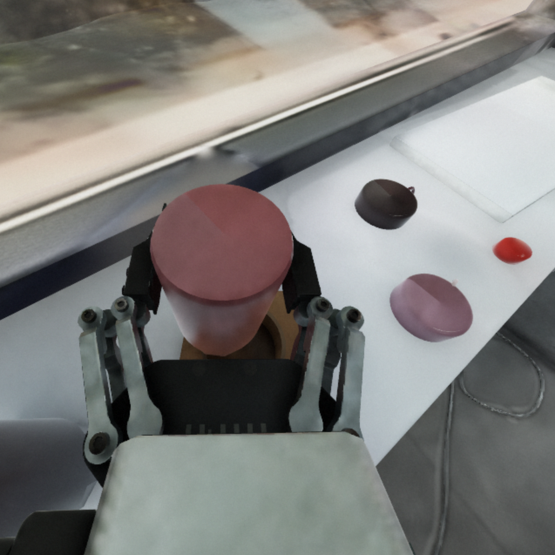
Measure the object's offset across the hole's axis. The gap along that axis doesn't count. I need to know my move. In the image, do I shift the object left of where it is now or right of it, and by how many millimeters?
Right of it, 21.6 mm

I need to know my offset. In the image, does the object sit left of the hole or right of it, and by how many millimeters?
Left of it, 21.6 mm

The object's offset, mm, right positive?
-21.6 mm

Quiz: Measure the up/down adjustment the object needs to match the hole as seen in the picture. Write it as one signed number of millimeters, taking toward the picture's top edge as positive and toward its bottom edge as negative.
-16.3 mm

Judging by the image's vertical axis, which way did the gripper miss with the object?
Up

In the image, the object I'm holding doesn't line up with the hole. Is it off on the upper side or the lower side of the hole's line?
upper
